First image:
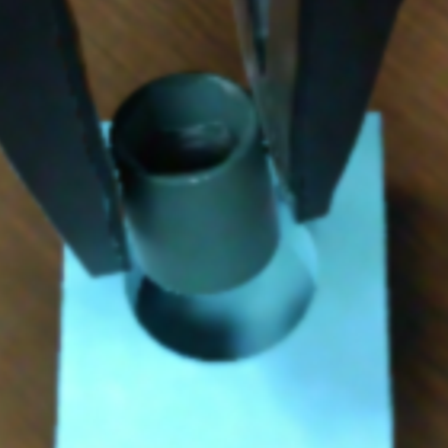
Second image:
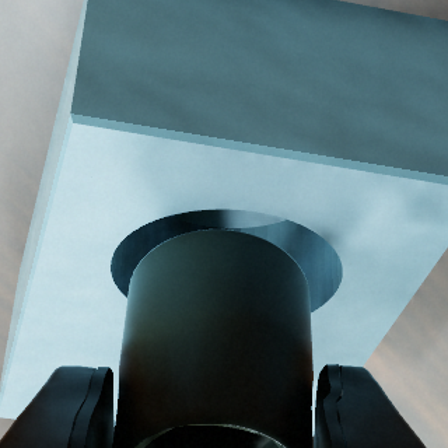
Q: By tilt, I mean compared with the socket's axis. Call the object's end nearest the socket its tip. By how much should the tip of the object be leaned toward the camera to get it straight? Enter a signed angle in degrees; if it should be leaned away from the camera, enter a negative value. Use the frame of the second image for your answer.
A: 15.2°
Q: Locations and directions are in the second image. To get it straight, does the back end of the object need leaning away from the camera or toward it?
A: Away from the camera
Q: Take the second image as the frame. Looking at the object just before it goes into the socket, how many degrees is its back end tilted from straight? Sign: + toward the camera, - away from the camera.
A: +15.2°
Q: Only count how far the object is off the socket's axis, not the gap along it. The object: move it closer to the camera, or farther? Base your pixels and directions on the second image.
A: Farther
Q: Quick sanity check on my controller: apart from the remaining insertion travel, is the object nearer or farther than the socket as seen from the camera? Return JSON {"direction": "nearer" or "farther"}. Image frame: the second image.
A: {"direction": "nearer"}
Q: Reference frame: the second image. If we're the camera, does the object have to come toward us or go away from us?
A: away from us
